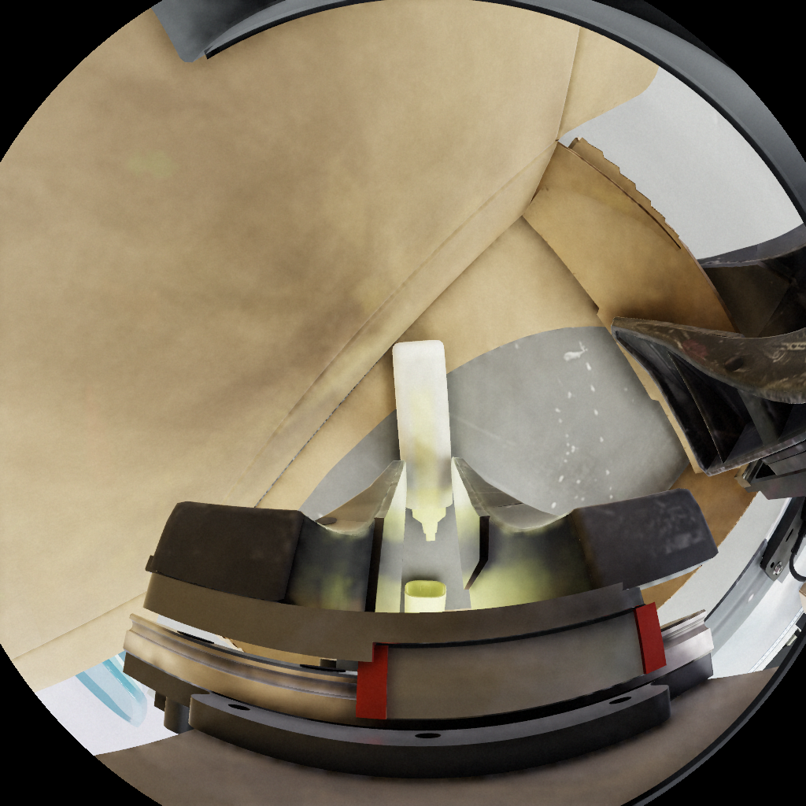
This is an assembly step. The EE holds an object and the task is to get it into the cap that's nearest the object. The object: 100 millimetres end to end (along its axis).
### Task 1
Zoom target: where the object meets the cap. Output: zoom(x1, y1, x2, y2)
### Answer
zoom(360, 430, 530, 600)
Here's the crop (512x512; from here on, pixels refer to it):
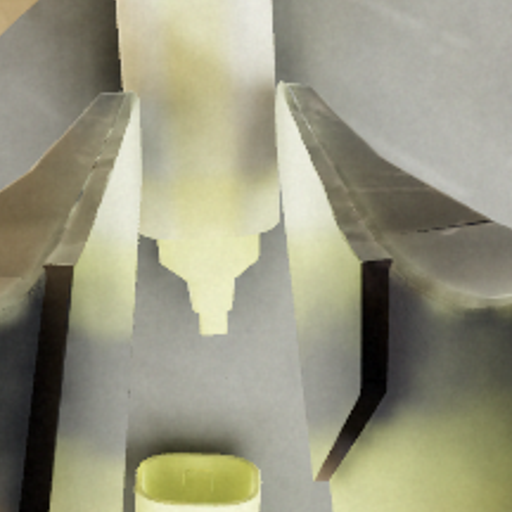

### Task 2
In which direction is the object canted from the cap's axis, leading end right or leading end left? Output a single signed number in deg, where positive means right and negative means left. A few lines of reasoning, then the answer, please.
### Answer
Leading end at [213, 332]
50 mm back along its center line: [197, 60]
If it were straight, that would be at [223, 59]
The difference has a component of 25.3 px left
At about 6.46 px/mm, that's 25.3 / 6.46 = 3.9 mm
Its rear end leans asin(3.9 / 50) = 4° that way, so its leading end points right
Answer: +4

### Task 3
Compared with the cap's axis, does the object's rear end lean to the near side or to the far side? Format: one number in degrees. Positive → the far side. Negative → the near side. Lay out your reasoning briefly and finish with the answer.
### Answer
Leading end at [213, 332]
50 mm back along its center line: [197, 60]
If it were straight, that would be at [223, 59]
The difference has a component of 1.1 px to the near side
At about 1.9 px/mm, that's 1.1 / 1.9 = 0.6 mm
Its rear end leans asin(0.6 / 50) = 1° that way, so its leading end points to the far side
Answer: -1

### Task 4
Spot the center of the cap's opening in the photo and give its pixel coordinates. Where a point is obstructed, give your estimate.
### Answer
[198, 479]

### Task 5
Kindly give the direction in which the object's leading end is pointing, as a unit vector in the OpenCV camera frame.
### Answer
[0.08, 0.98, 0.16]

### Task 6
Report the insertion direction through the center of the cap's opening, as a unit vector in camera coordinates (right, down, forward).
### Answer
[0.00, 0.99, 0.15]

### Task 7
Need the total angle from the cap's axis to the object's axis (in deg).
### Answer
5°
